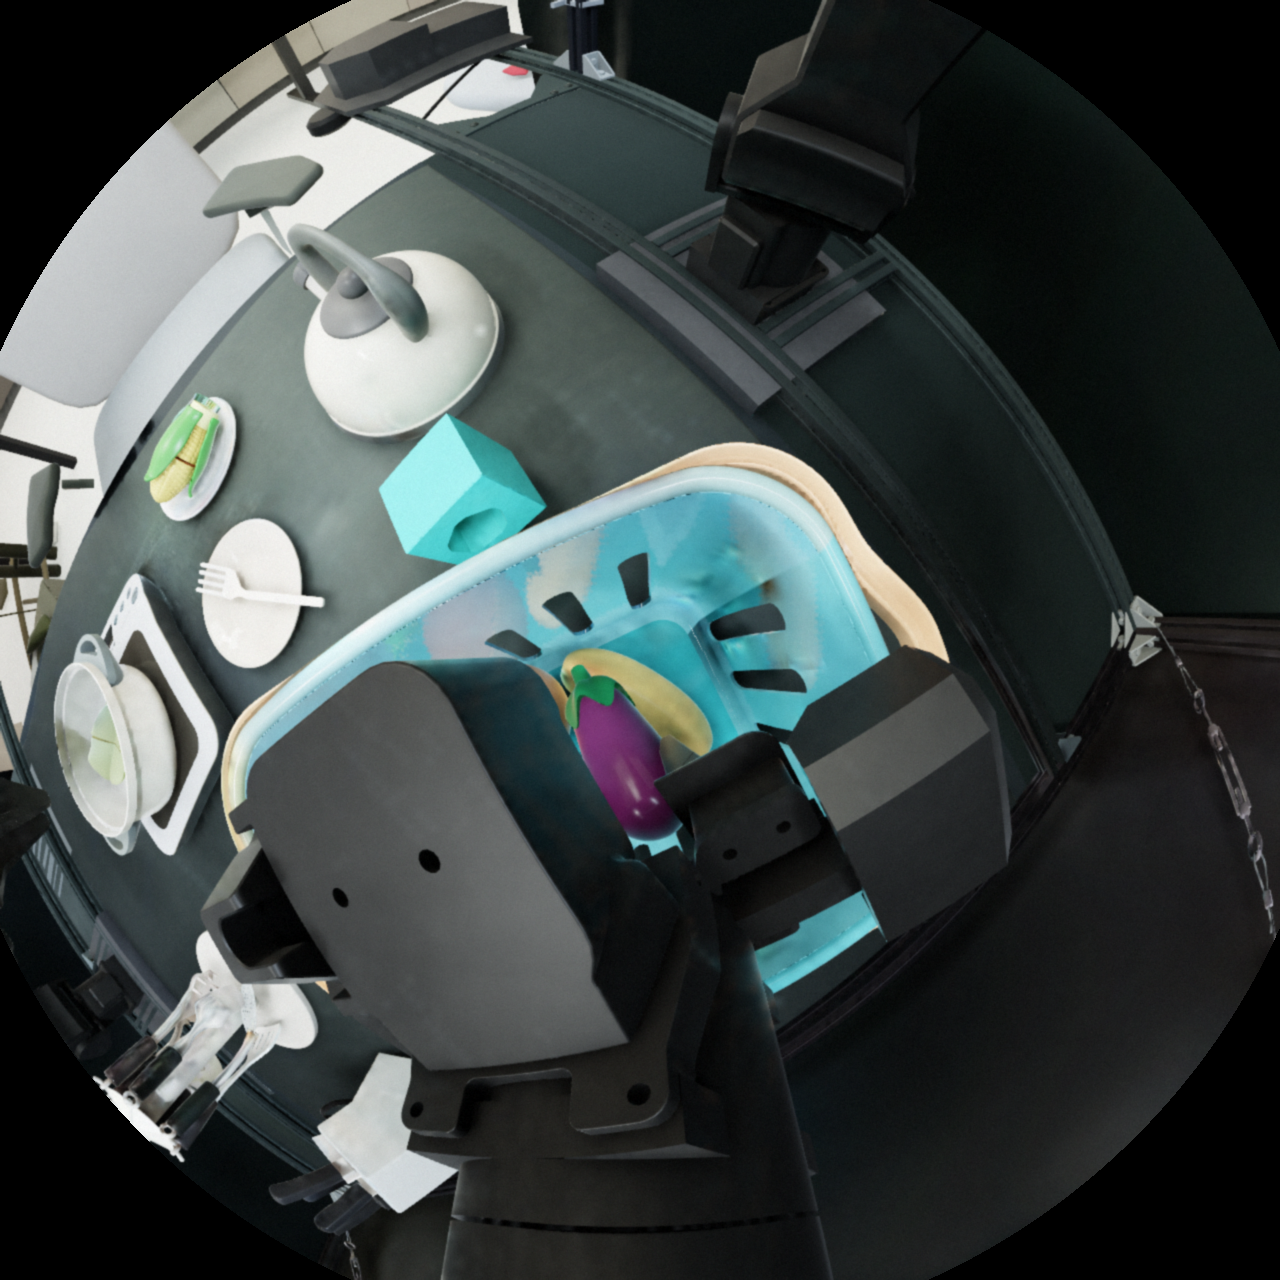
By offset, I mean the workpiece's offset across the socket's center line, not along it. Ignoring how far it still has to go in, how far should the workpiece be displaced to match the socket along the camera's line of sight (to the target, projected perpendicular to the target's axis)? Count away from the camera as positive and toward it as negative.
-16.3 mm

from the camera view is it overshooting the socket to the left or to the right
to the right

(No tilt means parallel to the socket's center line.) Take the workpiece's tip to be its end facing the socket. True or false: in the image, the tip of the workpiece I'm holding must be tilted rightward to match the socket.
False

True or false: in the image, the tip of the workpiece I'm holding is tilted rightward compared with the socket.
True

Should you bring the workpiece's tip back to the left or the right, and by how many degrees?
The left, 4°

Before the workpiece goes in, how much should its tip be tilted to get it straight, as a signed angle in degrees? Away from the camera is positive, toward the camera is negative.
-17°

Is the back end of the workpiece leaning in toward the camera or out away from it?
toward

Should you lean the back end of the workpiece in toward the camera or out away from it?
away
